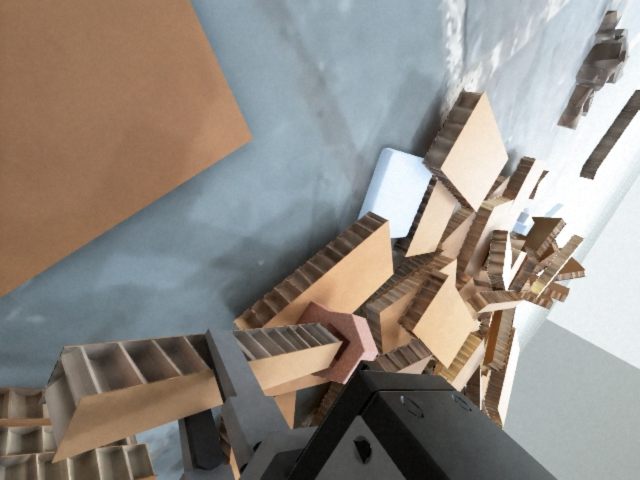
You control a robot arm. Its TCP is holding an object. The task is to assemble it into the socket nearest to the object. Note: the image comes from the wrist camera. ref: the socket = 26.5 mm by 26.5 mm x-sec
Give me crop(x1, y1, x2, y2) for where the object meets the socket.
crop(270, 290, 400, 420)
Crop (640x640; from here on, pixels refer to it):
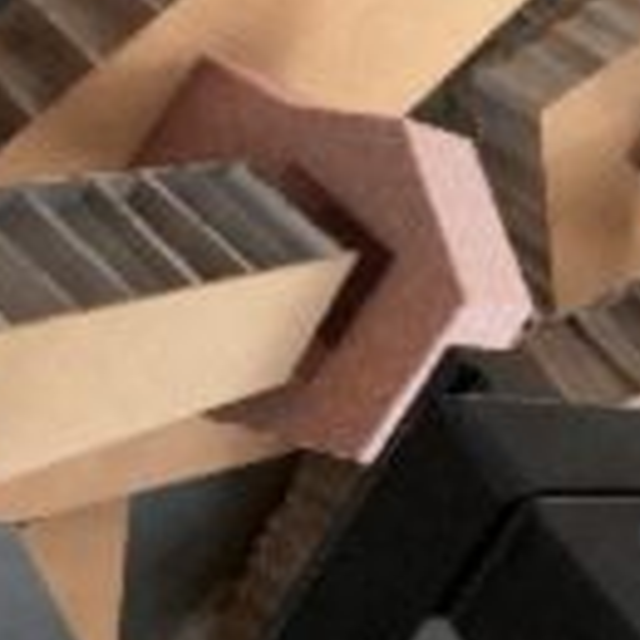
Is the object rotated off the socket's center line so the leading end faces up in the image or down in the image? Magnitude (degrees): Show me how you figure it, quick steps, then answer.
Leading end at (267, 268)
50 mm back along its center line: (83, 307)
If it were straight, that would be at (84, 246)
The difference has a component of 61.2 px down in the image
At about 7.44 px/mm, that's 61.2 / 7.44 = 8.2 mm
Its back end leans asin(8.2 / 50) = 9° that way, so its leading end points up in the image
So: 9° up
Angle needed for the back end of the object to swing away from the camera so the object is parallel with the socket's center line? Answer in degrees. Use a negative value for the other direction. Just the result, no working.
1
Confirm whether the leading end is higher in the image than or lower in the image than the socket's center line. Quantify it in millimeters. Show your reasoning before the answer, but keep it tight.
Leading end at (267, 268), socket at (300, 268)
Gap along the axis ≈ 4.9 mm
Pushed straight in, it lands at (282, 270)
Its miss has a component of 4.0 px down in the image
Scale that way ≈ 6.12 px/mm
Offset = 4.0 / 6.12 = 0.7 mm
So: 0.7 mm lower
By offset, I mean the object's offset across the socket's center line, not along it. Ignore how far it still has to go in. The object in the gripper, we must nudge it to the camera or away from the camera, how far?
To the camera, 3.6 mm.
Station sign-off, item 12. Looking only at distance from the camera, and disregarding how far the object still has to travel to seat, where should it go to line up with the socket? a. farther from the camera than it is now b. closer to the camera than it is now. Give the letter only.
b
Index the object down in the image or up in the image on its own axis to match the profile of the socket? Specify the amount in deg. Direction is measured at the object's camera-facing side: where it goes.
2° down
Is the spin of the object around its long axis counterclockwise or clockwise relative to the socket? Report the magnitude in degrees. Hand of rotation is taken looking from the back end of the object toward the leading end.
2° counterclockwise
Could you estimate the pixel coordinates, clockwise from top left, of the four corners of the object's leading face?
(249, 159), (359, 252), (286, 382), (181, 282)
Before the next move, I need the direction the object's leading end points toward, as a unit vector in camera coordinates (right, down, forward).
[0.54, 0.18, 0.82]
